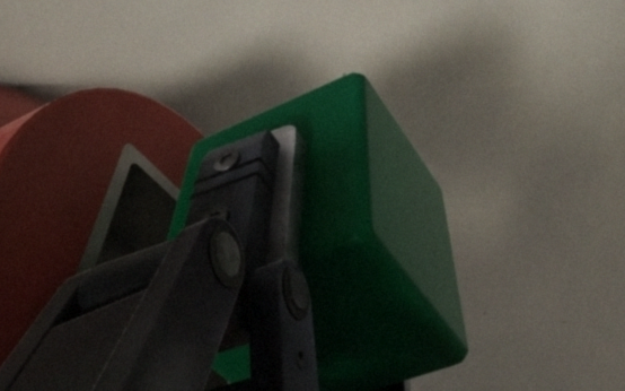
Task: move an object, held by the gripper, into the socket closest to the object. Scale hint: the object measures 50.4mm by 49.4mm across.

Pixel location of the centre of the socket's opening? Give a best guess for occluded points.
(173, 298)

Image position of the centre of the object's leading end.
(230, 274)

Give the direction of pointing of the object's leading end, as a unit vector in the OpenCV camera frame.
[-0.88, 0.41, 0.24]

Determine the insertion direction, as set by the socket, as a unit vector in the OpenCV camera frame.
[-0.88, 0.42, 0.24]

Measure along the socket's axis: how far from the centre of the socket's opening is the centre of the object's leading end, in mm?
14 mm

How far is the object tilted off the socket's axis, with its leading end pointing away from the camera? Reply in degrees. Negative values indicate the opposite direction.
-0.3

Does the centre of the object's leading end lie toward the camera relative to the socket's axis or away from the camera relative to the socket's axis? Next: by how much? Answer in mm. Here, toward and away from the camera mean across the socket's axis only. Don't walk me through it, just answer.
Away, 5 mm
